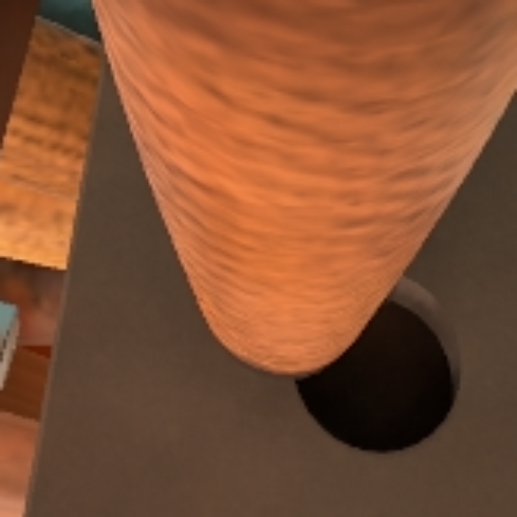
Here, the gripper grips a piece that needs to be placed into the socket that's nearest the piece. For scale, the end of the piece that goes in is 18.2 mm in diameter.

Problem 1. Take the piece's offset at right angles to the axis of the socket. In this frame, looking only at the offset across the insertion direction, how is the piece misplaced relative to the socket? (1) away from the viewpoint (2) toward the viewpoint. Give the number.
1

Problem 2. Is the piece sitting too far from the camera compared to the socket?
Yes

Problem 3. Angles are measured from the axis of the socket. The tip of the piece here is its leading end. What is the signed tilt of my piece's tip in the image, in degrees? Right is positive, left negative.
-1.5°

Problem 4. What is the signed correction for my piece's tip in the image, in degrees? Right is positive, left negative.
1.5°

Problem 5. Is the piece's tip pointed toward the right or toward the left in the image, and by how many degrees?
Toward the left, 1.5°

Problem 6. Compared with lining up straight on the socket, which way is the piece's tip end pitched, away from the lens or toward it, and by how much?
Away from the lens, 3.9°

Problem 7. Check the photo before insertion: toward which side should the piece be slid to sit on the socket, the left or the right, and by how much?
The right, 11.3 mm
